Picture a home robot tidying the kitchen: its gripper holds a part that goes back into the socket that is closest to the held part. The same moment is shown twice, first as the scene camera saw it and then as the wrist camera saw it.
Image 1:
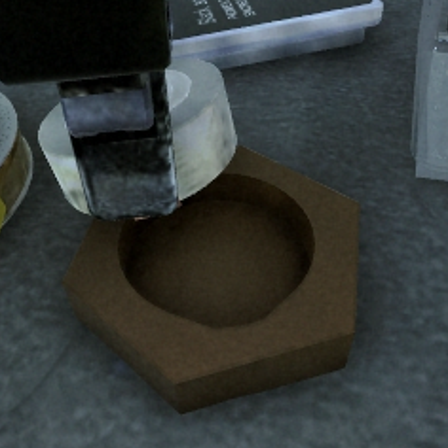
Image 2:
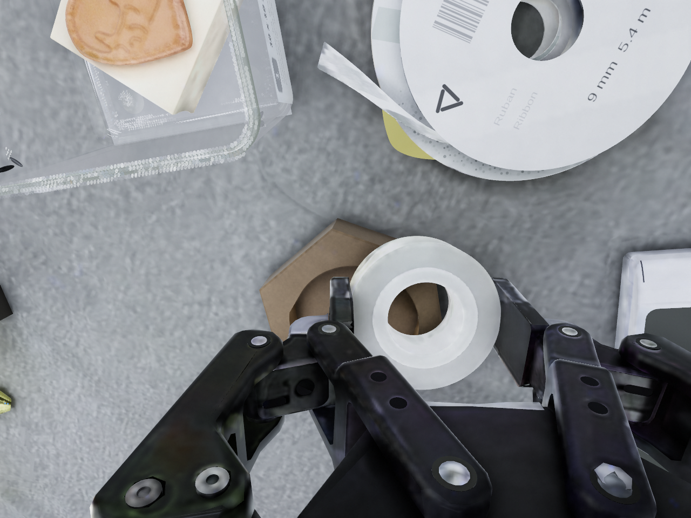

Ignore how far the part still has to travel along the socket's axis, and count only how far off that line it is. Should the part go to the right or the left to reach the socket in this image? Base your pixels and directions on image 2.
The left
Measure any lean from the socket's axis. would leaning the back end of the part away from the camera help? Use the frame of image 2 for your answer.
yes
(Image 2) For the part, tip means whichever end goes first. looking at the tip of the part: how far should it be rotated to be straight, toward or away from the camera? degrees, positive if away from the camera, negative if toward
-11°
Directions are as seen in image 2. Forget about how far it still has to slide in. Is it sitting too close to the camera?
Yes
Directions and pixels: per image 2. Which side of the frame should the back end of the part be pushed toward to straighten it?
Left
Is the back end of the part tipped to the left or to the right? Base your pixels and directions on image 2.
right
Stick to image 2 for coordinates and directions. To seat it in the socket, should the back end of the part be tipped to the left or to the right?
left
